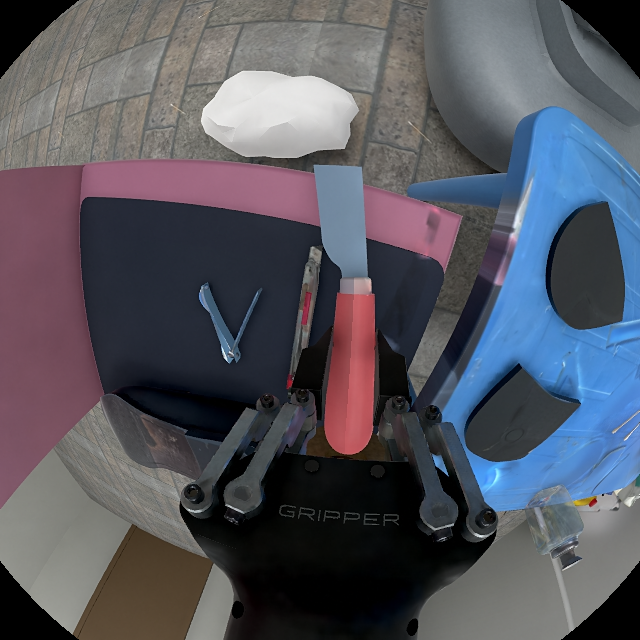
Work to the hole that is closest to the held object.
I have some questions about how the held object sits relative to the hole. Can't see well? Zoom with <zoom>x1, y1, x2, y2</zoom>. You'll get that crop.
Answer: <zoom>240, 300, 450, 510</zoom>
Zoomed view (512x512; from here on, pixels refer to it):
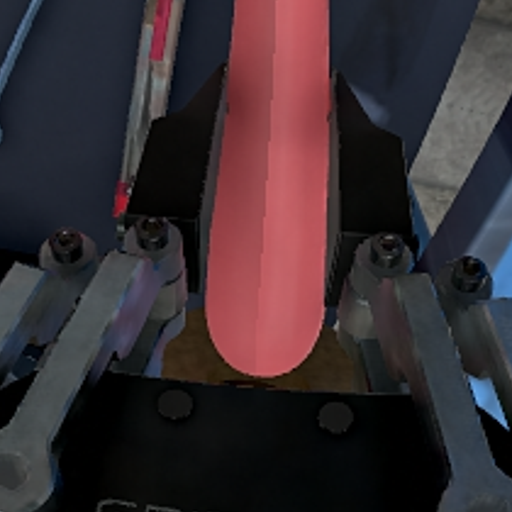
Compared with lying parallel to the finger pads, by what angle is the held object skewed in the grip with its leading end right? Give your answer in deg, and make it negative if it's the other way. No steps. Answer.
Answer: 2
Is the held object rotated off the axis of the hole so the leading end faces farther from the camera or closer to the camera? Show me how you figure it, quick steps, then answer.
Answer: If it were straight, the held object would be seen about 41° from end-on
It's seen about 52° from end-on
Its back end leans 52 - 41 = 11° farther from the camera, so its leading end points closer to the camera
Answer: closer
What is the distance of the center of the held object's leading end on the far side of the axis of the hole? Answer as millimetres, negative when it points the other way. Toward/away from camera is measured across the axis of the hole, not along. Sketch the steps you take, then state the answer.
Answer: Leading end at (261, 363), hole at (260, 390)
Gap along the axis ≈ 9.5 mm
Pushed straight in, it lands at (255, 384)
Its miss has a component of 5.1 px farther from the camera
Scale that way ≈ 2.65 px/mm
Offset = 5.1 / 2.65 = 1.9 mm
Answer: 1.9
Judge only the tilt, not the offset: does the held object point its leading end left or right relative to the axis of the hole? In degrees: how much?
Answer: right, 10°
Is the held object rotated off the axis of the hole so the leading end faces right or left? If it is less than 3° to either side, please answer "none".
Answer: right
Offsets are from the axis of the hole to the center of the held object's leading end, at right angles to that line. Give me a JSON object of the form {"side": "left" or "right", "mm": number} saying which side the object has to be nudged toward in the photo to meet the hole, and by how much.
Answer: {"side": "right", "mm": 1.9}
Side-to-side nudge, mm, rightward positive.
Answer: 1.9 mm
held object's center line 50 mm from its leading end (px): (268, 203)
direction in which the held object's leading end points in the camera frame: [0.01, 0.98, 0.20]
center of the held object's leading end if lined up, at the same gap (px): (266, 370)
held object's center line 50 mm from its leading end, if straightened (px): (299, 228)
